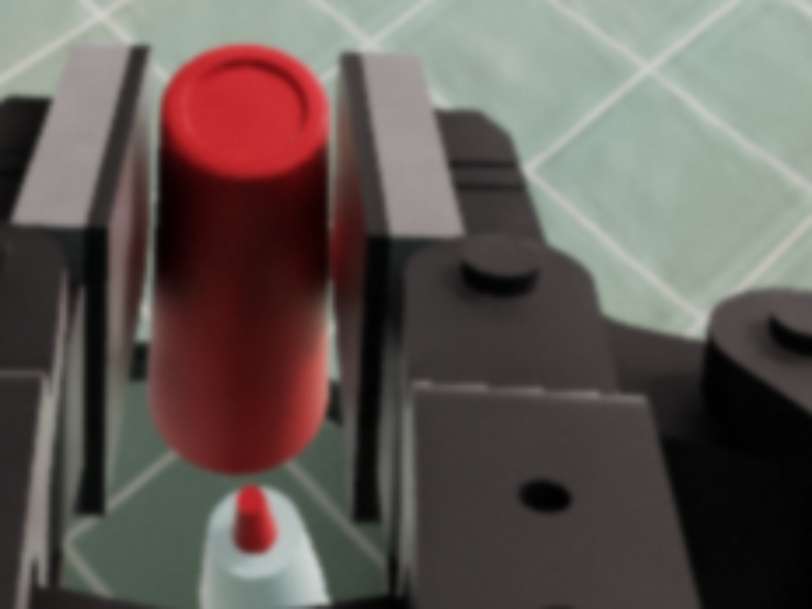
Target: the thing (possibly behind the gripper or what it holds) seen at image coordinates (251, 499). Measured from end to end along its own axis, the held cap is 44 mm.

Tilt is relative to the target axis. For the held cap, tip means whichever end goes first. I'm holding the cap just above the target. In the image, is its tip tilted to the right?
No

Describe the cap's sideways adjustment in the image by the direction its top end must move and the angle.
Left, 4°

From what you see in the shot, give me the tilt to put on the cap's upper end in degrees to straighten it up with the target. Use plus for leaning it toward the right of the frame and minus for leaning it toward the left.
-4°

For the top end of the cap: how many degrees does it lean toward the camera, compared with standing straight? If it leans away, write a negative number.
+3°

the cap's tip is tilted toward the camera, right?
no

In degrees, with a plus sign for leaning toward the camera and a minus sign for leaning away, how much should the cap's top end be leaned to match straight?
-3°
